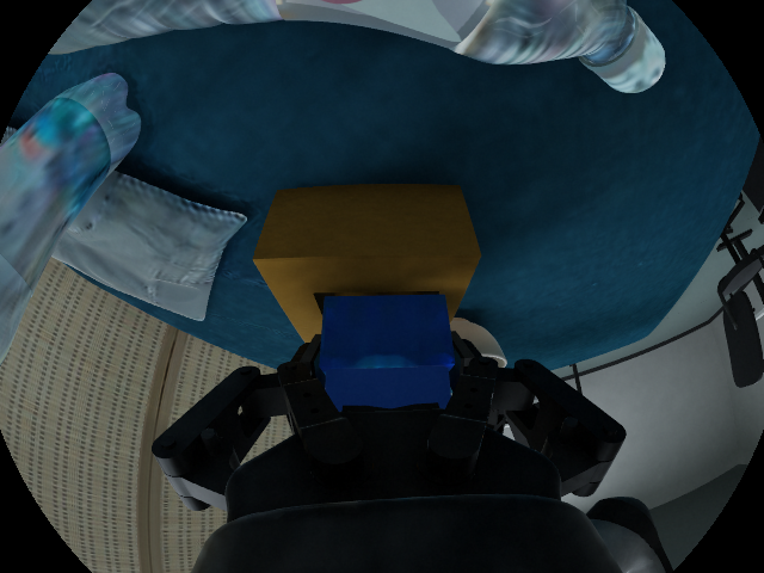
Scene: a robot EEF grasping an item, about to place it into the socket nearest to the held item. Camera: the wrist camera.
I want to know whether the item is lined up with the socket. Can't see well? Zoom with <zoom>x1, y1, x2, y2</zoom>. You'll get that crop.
<zoom>250, 220, 520, 490</zoom>
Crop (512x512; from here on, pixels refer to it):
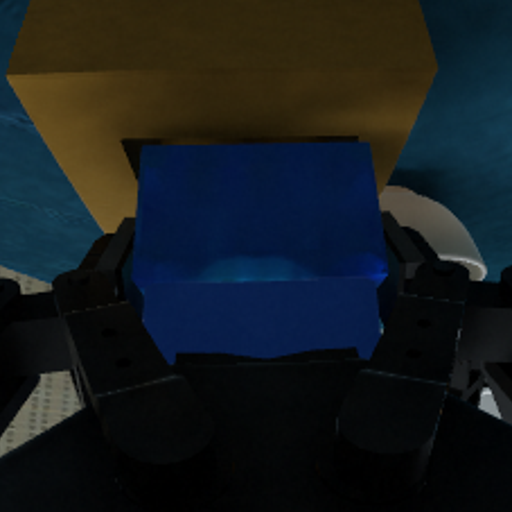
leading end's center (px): (255, 194)
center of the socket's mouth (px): (241, 191)
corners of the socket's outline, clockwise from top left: (119, 138), (360, 135), (330, 227), (157, 229)
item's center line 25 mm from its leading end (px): (257, 270)
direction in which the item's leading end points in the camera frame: [-0.02, -0.84, 0.54]
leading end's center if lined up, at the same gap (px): (241, 199)
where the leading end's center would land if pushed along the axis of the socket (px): (255, 186)
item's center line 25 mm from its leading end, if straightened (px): (256, 270)

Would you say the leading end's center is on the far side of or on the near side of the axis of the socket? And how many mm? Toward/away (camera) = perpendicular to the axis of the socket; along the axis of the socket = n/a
near side, 3.6 mm

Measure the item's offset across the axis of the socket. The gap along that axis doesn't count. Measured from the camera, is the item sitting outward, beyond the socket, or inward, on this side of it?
Inward

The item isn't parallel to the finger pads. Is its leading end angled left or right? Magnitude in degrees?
0°
